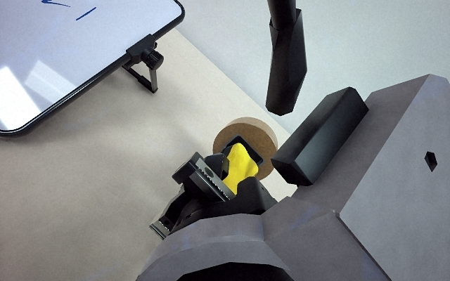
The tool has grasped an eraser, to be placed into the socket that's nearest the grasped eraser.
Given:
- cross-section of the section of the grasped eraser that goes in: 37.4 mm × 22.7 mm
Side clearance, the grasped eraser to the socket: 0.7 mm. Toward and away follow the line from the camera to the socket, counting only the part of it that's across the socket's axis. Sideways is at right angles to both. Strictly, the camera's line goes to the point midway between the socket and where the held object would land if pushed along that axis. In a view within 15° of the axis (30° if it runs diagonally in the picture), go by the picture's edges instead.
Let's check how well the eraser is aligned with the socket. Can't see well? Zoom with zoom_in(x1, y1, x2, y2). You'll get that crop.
zoom_in(200, 120, 300, 220)
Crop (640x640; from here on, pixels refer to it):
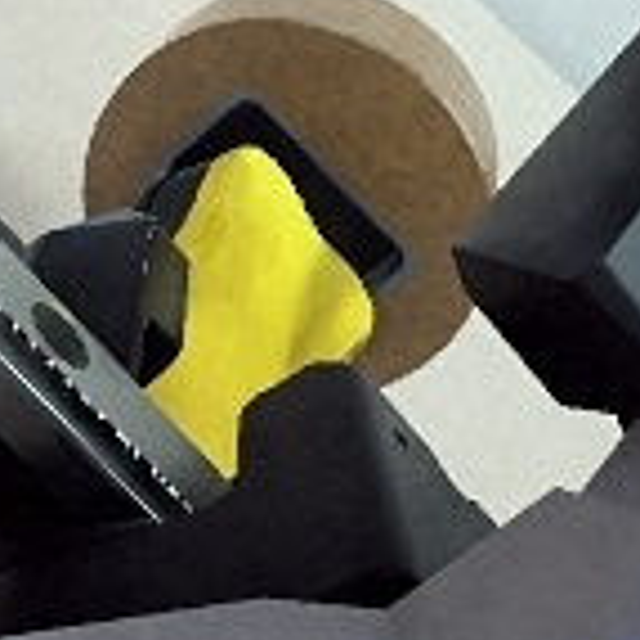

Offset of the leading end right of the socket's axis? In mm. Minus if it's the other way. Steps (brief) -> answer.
Leading end at [271, 236], socket at [278, 221]
Gap along the axis ≈ 6.1 mm
Pushed straight in, it lands at [278, 221]
Its miss has a component of 0.4 px right
Scale that way ≈ 6.09 px/mm
Offset = 0.4 / 6.09 = 0.1 mm
=> 0.1

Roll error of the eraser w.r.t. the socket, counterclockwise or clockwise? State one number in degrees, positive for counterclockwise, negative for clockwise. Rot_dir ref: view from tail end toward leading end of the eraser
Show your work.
Across its leading end, its midline runs from [216, 159] to [325, 311]
Matched to the socket, that would run from [202, 167] to [340, 305]
So it's rolled about 13° clockwise
=> -13

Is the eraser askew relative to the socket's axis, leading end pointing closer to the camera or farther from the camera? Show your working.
If it were straight, the eraser would be seen about 28° from end-on
It's seen about 46° from end-on
Its tail end leans 46 - 28 = 18° farther from the camera, so its leading end points closer to the camera
=> Closer

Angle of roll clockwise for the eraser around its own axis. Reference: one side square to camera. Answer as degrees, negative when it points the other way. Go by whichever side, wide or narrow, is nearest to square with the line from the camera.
28

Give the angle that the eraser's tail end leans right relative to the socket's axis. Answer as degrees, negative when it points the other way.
-7

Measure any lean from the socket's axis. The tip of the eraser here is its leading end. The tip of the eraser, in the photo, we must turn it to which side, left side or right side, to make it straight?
left

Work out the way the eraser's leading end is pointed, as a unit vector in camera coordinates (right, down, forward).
[0.47, -0.54, 0.70]
